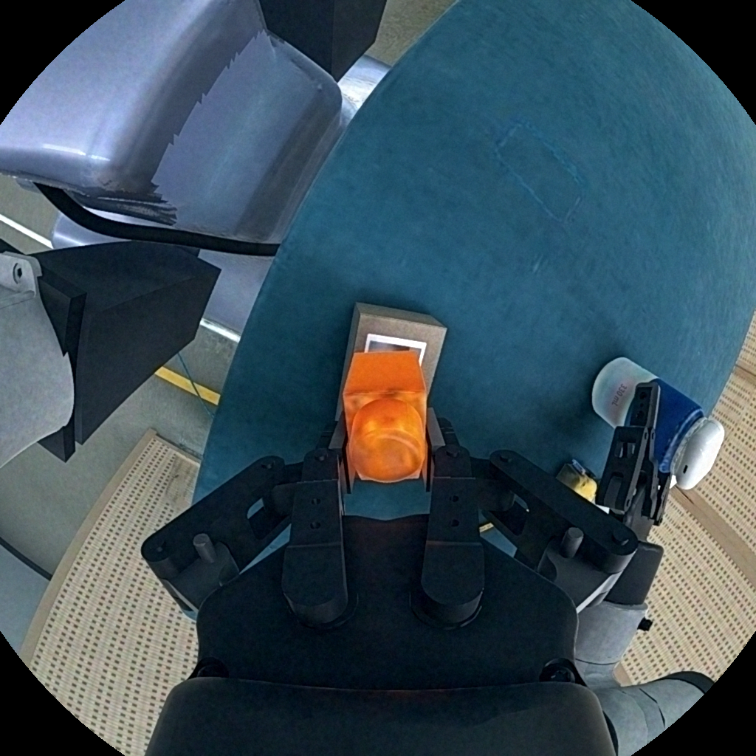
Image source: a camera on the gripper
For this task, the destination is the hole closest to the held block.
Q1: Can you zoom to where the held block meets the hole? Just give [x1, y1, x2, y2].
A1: [260, 330, 540, 610]
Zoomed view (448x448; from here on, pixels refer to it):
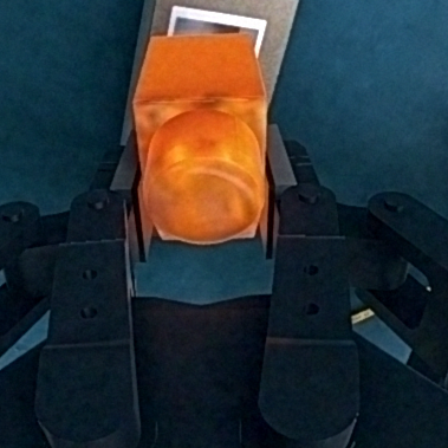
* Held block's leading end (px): (204, 125)
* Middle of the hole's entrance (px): (200, 102)
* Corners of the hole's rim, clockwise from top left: (176, 16), (259, 29), (220, 174), (146, 167)
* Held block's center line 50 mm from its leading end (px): (204, 232)
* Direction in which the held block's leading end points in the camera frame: [0.03, -0.42, 0.91]
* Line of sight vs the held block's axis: 30.4°
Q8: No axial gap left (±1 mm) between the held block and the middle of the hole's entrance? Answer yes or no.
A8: No
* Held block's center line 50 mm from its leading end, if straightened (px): (240, 229)
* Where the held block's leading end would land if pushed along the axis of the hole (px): (192, 88)
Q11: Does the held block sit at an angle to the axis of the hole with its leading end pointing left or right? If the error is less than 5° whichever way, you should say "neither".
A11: Right
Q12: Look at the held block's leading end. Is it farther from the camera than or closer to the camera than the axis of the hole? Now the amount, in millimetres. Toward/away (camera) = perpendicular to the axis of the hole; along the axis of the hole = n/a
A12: Closer, 6.4 mm
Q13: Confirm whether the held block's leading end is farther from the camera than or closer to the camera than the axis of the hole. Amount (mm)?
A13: Closer, 6.4 mm
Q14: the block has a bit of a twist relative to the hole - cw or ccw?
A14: ccw
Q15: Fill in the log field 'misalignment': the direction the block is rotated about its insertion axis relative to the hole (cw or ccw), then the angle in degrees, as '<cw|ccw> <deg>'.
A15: ccw 14.5
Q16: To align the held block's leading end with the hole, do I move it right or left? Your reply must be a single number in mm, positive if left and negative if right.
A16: -1.2
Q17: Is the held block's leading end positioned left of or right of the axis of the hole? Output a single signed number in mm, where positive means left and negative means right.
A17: +1.2
